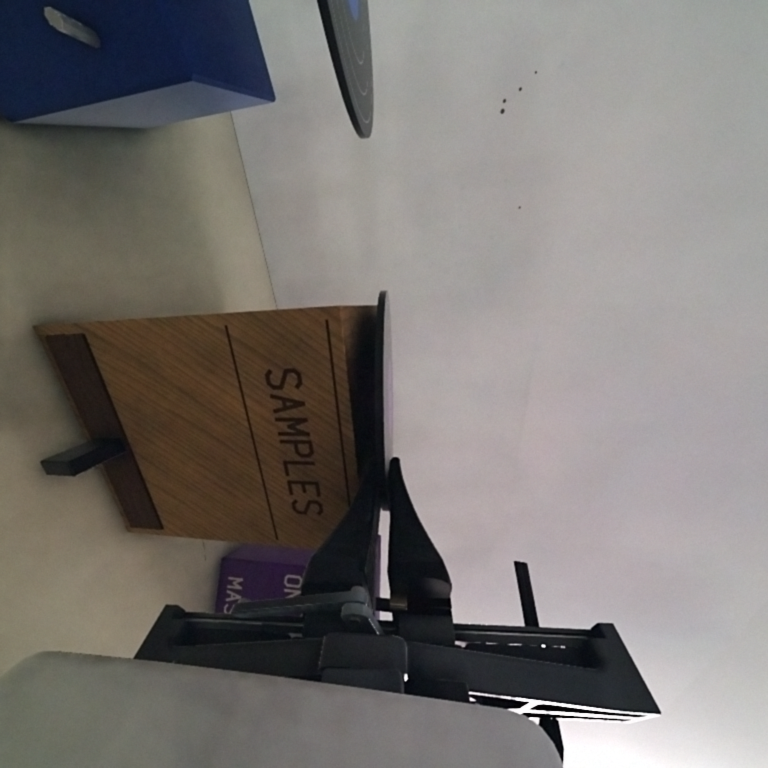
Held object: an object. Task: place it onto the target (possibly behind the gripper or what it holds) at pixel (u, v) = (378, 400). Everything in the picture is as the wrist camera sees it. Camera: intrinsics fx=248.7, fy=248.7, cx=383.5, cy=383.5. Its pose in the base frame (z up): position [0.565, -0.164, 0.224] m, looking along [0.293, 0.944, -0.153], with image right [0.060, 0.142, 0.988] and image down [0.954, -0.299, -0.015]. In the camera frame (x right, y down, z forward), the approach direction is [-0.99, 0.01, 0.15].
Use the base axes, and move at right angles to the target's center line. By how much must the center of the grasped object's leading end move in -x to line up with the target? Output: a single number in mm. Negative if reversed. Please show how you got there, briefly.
Move down in the image ≈ 1.8 mm, along [0.93, -0.36, 0.00]
Move away from the camera ≈ 25.0 mm, along [0.36, 0.93, 0.00]
x: 1.8 × 0.93 + 25.0 × 0.36 = 10.7 mm
=> -10.7

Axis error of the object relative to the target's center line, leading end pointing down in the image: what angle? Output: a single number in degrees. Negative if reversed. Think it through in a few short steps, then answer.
Leading end at [384, 398]
10 mm back along its center line: [398, 397]
If it were straight, that would be at [398, 397]
The difference has a component of 0.1 px up in the image
At about 1.35 px/mm, that's 0.1 / 1.35 = 0.1 mm
Its tail end leans asin(0.1 / 10) = 1° that way, so its leading end points down in the image
=> 1

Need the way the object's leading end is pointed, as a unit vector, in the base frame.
[-0.03, -0.08, -1.00]

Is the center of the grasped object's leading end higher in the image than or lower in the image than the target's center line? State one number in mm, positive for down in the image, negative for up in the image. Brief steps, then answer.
Leading end at [384, 398], target at [378, 400]
Gap along the axis ≈ 9.7 mm
Pushed straight on, it lands at [372, 398]
Its miss has a component of 2.3 px up in the image
Scale that way ≈ 1.25 px/mm
Offset = 2.3 / 1.25 = 1.8 mm
=> -1.8

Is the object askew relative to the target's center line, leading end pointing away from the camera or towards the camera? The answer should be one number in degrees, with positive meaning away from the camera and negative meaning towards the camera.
-5

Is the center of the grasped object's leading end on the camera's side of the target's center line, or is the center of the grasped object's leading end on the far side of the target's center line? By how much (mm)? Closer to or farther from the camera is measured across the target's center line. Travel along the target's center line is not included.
Unclear from this view: probably between 39.0 mm to the camera's side and 19.0 mm to the camera's side. A closer look or another angle would help.

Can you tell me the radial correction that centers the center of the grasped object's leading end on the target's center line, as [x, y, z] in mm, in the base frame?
[10.6, 22.7, 0.0]

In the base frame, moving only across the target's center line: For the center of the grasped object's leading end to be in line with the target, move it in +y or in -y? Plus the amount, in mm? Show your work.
Move down in the image ≈ 1.8 mm, along [0.93, -0.36, 0.00]
Move away from the camera ≈ 25.0 mm, along [0.36, 0.93, 0.00]
y: 1.8 × -0.36 + 25.0 × 0.93 = 22.6 mm
=> +y, 22.6 mm

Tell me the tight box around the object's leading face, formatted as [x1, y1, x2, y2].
[374, 290, 389, 511]

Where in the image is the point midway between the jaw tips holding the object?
[385, 467]

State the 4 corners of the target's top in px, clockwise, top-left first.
[339, 304], [385, 304], [392, 436], [366, 555]

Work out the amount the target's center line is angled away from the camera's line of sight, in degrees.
80 degrees

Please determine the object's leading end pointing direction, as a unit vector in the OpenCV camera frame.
[-1.00, 0.01, 0.06]
